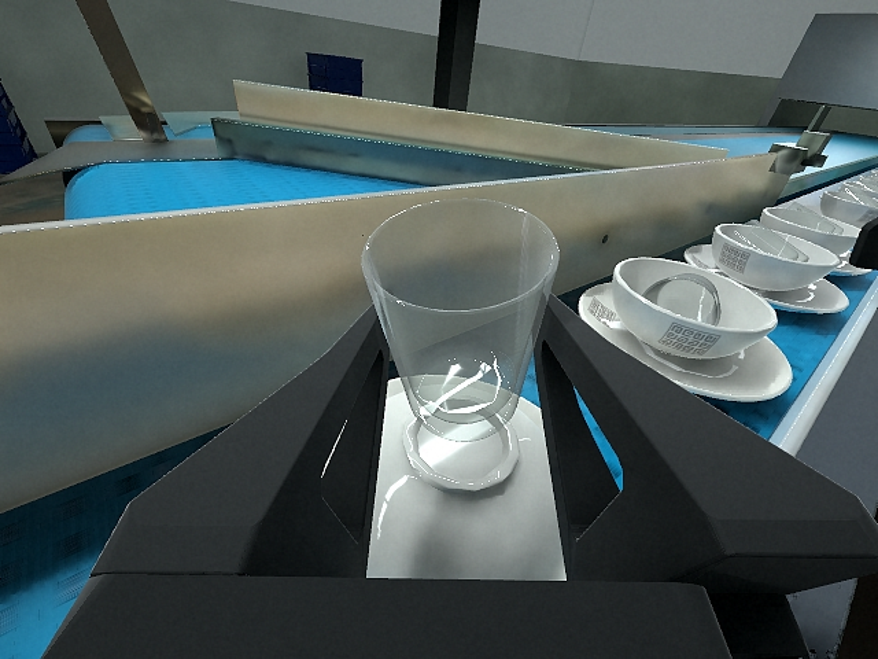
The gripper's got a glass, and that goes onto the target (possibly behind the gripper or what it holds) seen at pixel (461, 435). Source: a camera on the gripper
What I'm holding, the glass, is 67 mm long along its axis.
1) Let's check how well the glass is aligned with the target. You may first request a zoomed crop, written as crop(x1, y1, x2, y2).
crop(250, 140, 640, 530)
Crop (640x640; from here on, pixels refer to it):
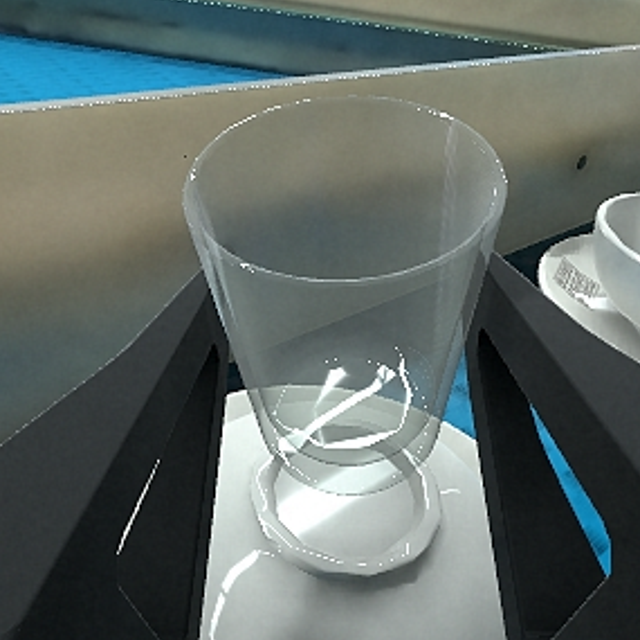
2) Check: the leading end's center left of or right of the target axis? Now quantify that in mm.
2.5 mm left
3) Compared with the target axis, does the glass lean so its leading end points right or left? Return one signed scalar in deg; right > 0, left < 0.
7
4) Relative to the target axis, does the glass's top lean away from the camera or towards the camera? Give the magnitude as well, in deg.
13° towards
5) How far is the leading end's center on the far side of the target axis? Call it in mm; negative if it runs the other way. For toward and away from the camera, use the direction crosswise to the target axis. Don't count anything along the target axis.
6.0
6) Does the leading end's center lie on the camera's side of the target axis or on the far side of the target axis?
far side
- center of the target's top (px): (346, 485)
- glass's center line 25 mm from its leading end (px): (347, 348)
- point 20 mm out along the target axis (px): (358, 426)
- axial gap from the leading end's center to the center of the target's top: 15.9 mm
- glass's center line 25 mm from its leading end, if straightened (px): (365, 332)
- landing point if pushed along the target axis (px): (340, 463)
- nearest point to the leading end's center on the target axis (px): (355, 439)
